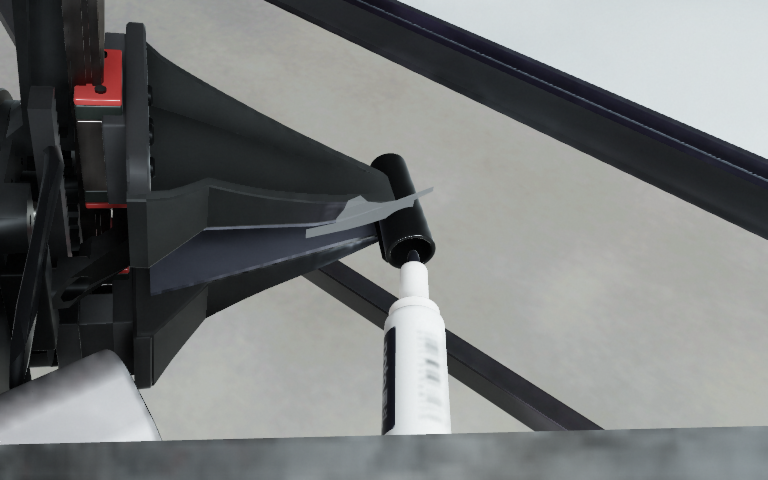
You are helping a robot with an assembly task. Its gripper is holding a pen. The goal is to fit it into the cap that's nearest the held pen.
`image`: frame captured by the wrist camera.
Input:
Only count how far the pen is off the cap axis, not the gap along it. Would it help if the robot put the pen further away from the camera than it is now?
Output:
Yes

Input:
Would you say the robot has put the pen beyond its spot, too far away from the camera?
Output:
No

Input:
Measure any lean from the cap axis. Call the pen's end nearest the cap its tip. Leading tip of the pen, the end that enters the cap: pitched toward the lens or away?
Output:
Away

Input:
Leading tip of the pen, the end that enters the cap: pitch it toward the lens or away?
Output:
Toward the lens

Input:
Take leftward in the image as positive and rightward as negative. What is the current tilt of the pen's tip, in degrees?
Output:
-10°

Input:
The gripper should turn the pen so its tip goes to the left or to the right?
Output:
So the tip goes to the left.
